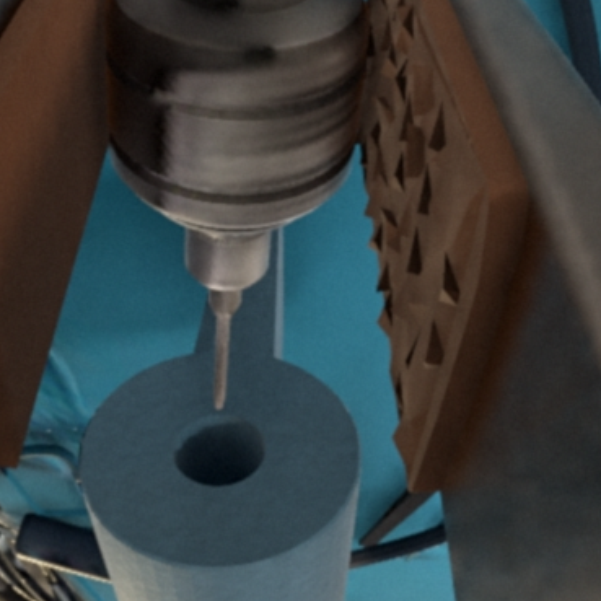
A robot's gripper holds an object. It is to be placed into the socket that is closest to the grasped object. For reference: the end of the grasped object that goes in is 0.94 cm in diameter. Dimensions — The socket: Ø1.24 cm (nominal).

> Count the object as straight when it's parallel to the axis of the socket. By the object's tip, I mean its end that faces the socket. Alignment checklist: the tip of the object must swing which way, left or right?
right
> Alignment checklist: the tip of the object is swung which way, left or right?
left
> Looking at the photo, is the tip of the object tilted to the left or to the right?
To the left.
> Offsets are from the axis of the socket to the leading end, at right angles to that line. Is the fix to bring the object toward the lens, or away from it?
Toward the lens, 3.4 mm.
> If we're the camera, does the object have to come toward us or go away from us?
toward us
